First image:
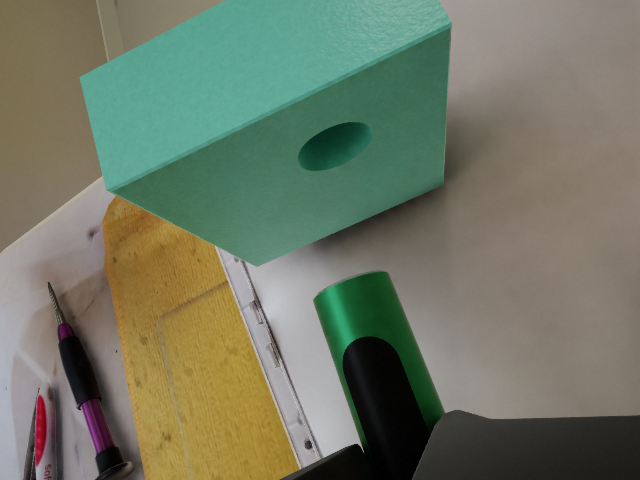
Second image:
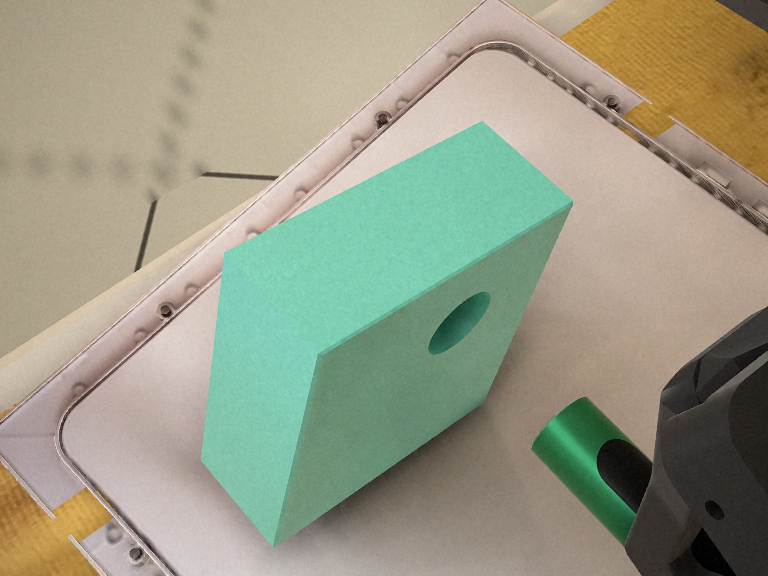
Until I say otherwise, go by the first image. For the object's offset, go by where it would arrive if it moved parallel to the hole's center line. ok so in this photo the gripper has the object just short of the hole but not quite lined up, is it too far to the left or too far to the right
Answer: too far to the left
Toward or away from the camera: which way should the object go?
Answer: Away from the camera
